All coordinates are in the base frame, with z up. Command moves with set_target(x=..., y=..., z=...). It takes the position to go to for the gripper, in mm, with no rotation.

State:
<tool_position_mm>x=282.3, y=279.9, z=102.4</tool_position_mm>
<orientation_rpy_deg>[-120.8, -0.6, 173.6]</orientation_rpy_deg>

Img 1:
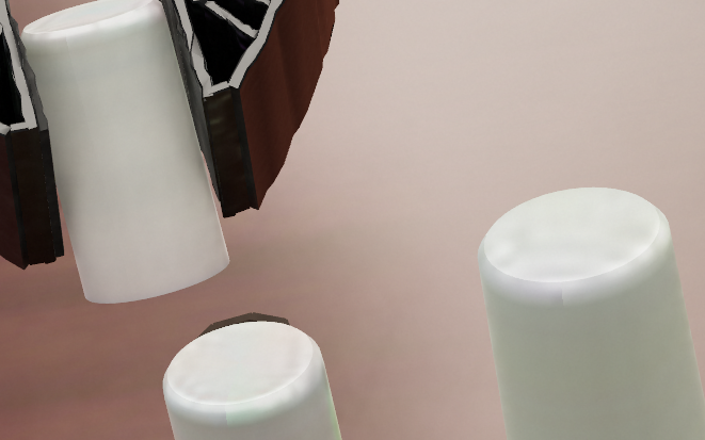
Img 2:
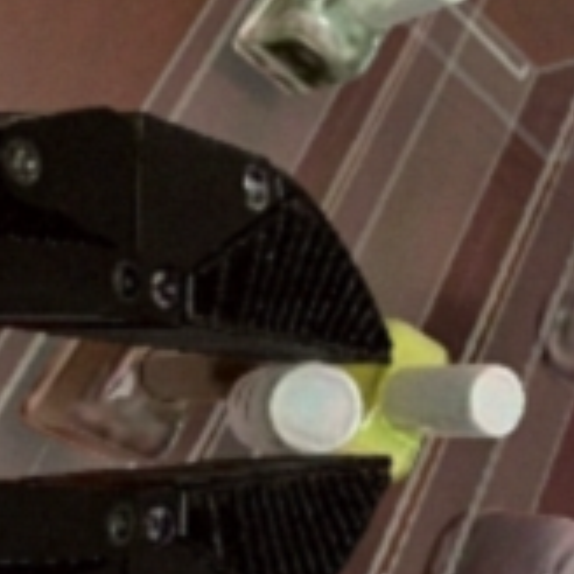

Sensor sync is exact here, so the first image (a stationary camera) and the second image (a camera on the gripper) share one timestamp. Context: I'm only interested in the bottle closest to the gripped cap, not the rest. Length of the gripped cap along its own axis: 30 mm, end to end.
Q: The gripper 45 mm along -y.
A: set_target(x=282.3, y=234.9, z=102.4)
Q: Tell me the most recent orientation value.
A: [-120.8, -0.6, 173.6]
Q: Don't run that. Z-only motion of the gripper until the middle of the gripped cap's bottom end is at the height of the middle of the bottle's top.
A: set_target(x=282.3, y=279.9, z=90.9)
